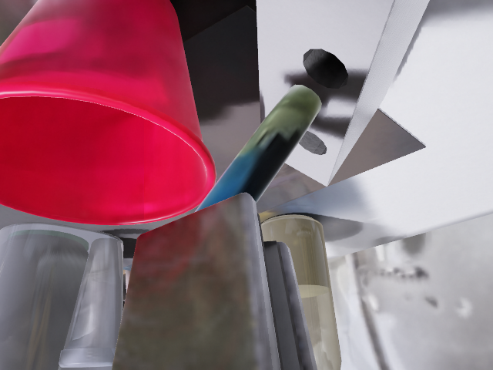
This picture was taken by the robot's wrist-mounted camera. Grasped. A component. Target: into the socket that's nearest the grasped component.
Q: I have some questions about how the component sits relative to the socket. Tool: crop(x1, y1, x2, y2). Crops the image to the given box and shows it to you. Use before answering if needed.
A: crop(190, 0, 410, 220)
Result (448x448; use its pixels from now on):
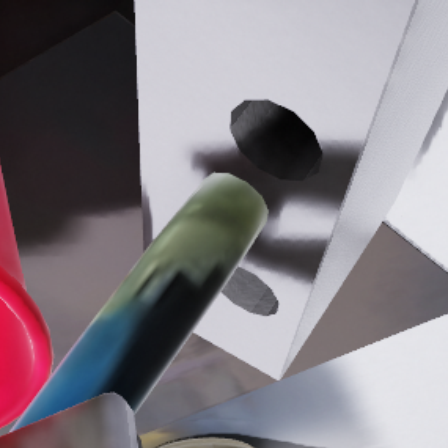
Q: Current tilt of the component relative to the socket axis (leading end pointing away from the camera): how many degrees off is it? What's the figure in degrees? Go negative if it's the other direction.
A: 1
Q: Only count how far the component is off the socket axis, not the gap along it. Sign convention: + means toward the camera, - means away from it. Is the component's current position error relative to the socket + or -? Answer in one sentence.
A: The error is -.
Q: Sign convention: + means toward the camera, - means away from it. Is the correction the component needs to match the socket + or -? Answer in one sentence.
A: The correction is +.
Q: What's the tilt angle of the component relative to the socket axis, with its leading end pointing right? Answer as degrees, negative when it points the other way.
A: 0
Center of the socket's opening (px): (274,141)
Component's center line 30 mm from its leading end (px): (104,379)
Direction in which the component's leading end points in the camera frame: [0.56, -0.77, 0.31]
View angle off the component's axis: 56 degrees
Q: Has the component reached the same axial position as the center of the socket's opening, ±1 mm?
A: No
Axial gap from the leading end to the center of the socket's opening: 0.7 cm
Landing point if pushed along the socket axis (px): (261,164)
